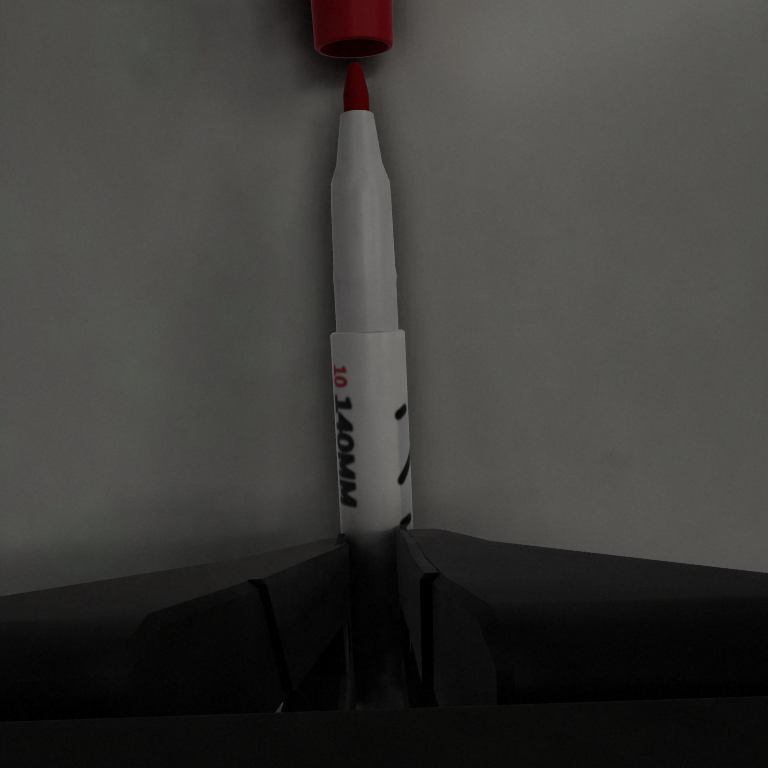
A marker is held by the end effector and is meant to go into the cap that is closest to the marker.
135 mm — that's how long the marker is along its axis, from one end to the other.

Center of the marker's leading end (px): (354, 62)
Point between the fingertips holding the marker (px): (381, 583)
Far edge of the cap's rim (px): (354, 57)
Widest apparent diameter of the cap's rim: 67 px
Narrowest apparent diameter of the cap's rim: 18 px
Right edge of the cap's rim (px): (388, 46)
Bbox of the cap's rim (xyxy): [321, 39, 388, 57]
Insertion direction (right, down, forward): [-0.05, -0.98, -0.22]
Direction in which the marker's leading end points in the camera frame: [-0.05, -0.99, -0.10]
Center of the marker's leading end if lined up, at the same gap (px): (355, 72)
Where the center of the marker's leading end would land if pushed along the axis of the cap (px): (352, 37)
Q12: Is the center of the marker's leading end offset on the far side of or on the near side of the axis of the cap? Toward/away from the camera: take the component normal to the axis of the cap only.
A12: Near side
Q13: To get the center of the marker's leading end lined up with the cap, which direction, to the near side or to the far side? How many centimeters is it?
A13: Far side, 0.6 cm
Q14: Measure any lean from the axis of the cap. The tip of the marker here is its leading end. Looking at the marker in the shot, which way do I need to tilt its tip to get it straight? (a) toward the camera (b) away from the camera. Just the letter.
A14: a
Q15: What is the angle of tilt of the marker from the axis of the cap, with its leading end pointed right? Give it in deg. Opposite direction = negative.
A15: 0
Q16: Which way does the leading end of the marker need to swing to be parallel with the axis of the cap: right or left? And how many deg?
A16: 0 degrees
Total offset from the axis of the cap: 0.6 cm
